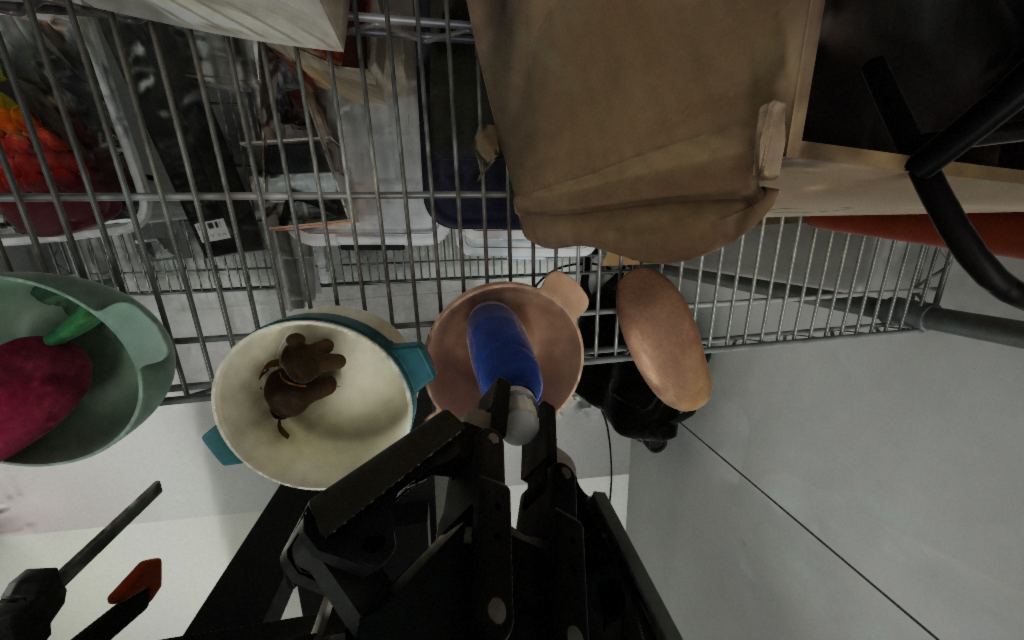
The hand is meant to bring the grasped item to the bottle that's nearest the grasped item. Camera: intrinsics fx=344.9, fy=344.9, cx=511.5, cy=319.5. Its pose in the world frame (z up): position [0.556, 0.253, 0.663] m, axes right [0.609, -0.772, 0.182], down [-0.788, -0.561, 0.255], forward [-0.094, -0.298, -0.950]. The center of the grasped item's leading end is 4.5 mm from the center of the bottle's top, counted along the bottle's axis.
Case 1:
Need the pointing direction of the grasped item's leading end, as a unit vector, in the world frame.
[-0.02, -0.11, -0.99]

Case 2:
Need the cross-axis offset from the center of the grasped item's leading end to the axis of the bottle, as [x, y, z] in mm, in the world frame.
[3.1, -2.4, 0.0]

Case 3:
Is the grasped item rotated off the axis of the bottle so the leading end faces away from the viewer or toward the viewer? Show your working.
Leading end at [514, 406]
20 mm back along its center line: [519, 423]
If it were straight, that would be at [522, 426]
The difference has a component of 3.8 px toward the viewer
At about 1.75 px/mm, that's 3.8 / 1.75 = 2.2 mm
Its back end leans asin(2.2 / 20) = 6° that way, so its leading end points away from the viewer
=> away

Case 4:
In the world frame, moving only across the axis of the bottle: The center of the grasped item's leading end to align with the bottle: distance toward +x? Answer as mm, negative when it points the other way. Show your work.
Move to the right ≈ 3.9 mm, along [0.85, -0.53, 0.00]
Move away from the viewer ≈ 0.4 mm, along [-0.53, -0.85, 0.00]
x: 3.9 × 0.85 + 0.4 × -0.53 = 3.1 mm
=> 3.1
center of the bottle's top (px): [519, 400]
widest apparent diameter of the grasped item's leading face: 45 px
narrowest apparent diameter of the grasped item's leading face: 41 px
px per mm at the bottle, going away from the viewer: 1.6
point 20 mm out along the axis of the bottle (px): [527, 419]
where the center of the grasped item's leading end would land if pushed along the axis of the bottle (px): [512, 402]
